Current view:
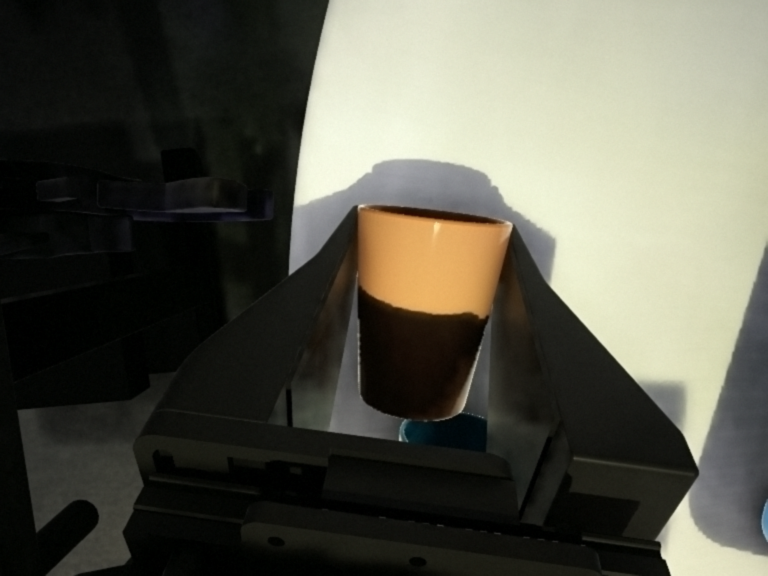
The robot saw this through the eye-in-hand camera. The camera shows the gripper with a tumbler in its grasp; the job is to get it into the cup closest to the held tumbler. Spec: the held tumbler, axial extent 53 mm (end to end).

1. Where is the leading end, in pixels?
(411,398)
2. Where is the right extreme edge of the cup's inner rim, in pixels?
(519,448)
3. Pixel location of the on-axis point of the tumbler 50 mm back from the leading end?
(433,223)
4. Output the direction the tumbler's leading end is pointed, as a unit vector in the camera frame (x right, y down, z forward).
[-0.11, 0.97, 0.20]
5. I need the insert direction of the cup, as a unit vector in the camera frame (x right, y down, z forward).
[-0.12, 0.97, 0.21]
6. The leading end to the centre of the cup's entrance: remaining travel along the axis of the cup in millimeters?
21 mm
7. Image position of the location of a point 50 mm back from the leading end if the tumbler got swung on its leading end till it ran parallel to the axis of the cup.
(435,224)
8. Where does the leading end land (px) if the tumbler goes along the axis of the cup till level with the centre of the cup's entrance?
(401,464)
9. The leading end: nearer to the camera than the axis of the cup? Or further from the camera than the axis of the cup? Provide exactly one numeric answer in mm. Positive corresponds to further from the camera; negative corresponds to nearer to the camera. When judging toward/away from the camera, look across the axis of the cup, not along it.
-24
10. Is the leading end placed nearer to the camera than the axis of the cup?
Yes
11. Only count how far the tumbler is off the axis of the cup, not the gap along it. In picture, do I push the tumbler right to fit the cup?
Yes
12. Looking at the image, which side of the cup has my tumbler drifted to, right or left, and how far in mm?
Left, 17 mm
